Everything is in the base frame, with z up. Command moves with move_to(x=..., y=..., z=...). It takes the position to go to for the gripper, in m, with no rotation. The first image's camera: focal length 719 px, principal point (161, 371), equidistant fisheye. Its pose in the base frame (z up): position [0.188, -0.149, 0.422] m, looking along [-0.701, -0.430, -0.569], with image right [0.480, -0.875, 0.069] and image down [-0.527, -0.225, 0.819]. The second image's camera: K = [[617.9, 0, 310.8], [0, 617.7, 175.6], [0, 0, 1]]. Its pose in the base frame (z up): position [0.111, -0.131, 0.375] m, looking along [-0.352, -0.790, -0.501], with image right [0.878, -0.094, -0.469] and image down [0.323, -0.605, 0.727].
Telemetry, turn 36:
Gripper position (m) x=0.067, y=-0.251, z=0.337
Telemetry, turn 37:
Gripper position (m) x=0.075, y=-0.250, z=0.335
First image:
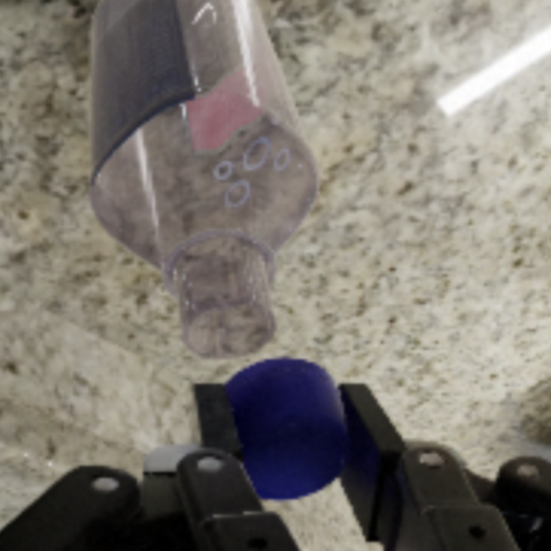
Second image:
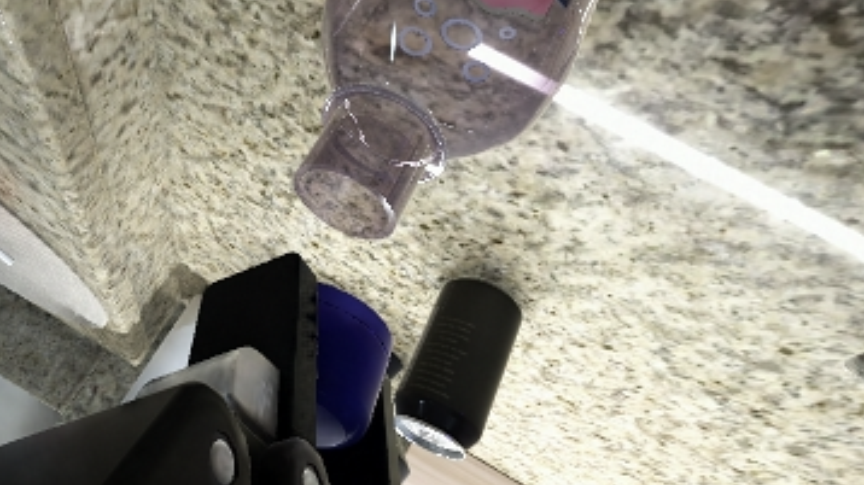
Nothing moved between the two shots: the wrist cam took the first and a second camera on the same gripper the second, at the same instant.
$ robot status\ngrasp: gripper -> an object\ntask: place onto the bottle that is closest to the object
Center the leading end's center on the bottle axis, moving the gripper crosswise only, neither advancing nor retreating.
move_to(x=0.068, y=-0.244, z=0.335)
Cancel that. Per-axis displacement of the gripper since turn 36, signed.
x=0.008, y=0.001, z=-0.002
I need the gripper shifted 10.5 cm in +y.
move_to(x=0.075, y=-0.145, z=0.335)
